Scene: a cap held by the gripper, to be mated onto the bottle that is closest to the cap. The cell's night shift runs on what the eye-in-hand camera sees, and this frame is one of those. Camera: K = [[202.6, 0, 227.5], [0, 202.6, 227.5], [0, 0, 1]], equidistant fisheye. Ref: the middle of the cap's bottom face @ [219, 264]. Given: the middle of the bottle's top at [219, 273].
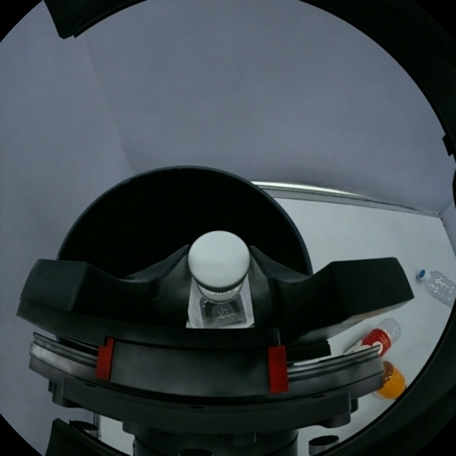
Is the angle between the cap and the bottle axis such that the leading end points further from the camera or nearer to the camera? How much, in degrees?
0 deg

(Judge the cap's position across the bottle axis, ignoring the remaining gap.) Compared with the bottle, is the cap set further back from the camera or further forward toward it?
Further forward

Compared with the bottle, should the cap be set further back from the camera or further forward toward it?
Further back
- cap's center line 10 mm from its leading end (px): [218, 258]
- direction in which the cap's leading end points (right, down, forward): [-0.01, 0.53, 0.85]
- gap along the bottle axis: 24 mm
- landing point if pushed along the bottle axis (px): [220, 275]
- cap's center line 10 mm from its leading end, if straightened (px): [218, 258]
